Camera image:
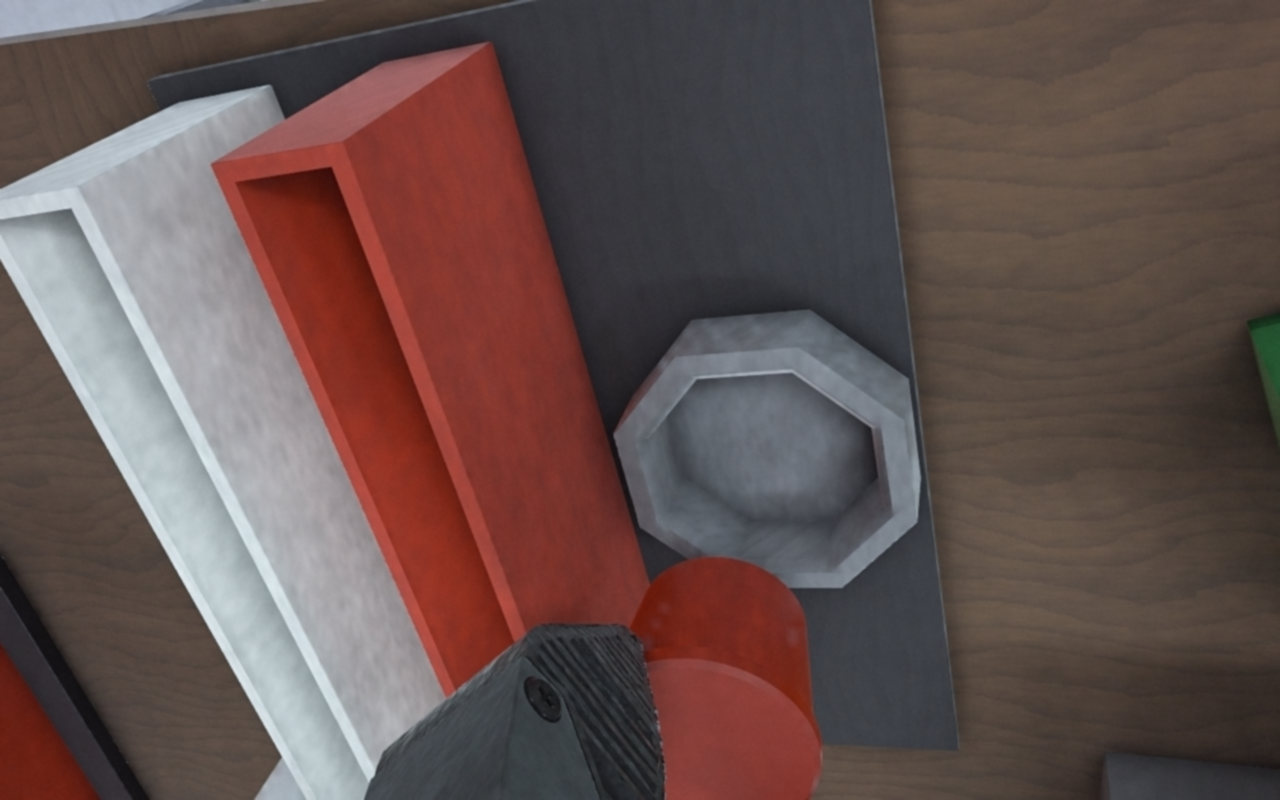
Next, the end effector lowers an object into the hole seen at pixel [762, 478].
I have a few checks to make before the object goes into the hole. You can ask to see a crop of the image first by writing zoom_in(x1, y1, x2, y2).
zoom_in(420, 70, 1150, 800)
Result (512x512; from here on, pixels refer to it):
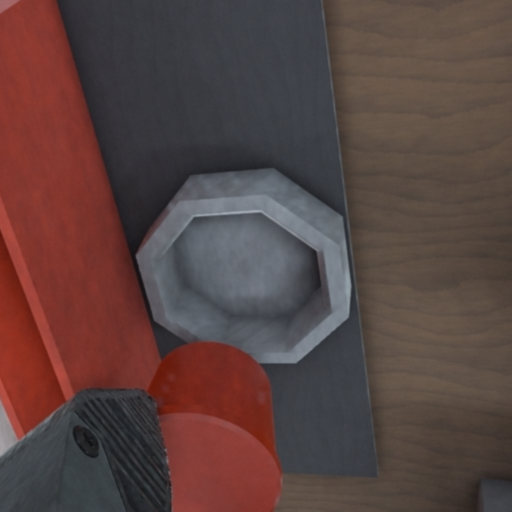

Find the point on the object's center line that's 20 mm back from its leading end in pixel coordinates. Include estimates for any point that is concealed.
(202, 439)

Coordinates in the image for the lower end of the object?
(212, 388)

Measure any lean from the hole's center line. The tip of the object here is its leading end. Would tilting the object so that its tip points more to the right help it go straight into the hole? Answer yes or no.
yes

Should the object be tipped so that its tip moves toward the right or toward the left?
Its tip should move toward the right.

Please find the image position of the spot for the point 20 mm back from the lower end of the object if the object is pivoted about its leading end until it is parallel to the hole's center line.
(196, 443)

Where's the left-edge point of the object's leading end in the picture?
(155, 373)

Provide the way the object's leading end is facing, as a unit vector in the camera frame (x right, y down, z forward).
[0.19, -0.46, 0.87]

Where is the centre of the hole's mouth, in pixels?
(240, 286)

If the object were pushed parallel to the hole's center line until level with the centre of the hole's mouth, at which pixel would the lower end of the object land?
(220, 361)

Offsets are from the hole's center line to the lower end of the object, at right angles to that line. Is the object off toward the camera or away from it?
away

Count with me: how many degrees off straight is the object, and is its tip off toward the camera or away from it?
5.7 degrees, away from the camera.

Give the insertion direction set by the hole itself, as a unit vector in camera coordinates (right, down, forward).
[0.26, -0.53, 0.81]
